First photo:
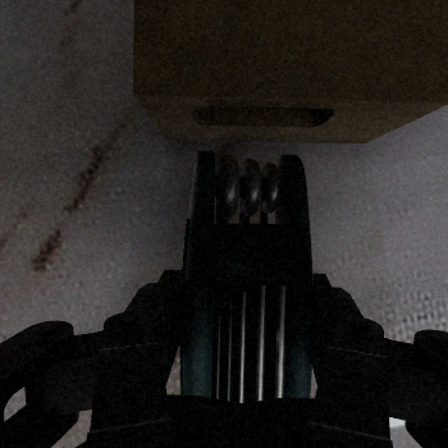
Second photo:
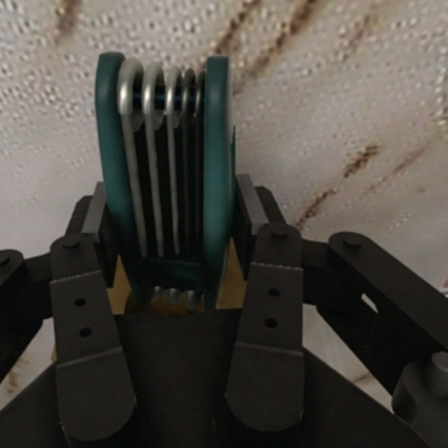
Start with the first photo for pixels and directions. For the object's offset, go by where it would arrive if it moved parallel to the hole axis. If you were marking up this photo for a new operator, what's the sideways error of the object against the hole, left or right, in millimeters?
Left, 4.3 mm
